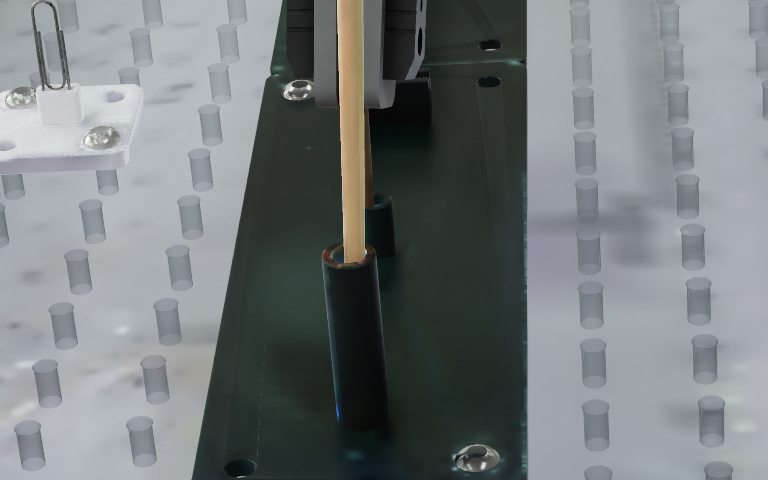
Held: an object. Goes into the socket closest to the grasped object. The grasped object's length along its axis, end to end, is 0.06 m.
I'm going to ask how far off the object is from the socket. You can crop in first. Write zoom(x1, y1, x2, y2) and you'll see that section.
zoom(300, 120, 450, 270)
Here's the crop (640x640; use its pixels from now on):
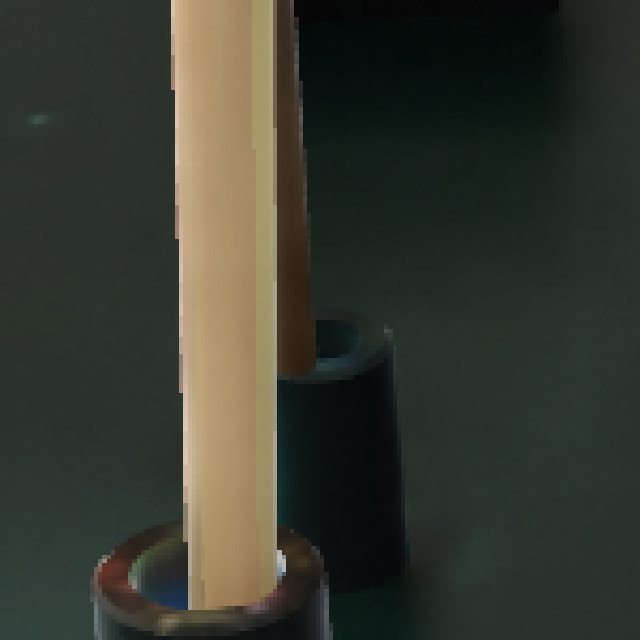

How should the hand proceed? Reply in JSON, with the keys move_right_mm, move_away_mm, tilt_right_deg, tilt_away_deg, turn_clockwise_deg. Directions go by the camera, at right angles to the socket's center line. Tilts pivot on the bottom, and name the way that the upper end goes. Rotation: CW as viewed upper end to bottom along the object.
{"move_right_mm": 1.5, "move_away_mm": 8.0, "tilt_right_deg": -1, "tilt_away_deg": 0, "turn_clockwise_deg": 0}
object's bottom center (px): (294, 368)
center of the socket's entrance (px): (320, 340)
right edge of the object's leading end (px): (317, 366)
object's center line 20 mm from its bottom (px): (273, 43)
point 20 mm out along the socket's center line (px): (292, 19)
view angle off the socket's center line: 61 degrees
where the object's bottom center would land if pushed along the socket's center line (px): (298, 413)
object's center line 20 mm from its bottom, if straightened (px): (266, 43)
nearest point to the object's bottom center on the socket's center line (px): (316, 294)
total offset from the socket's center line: 8.1 mm
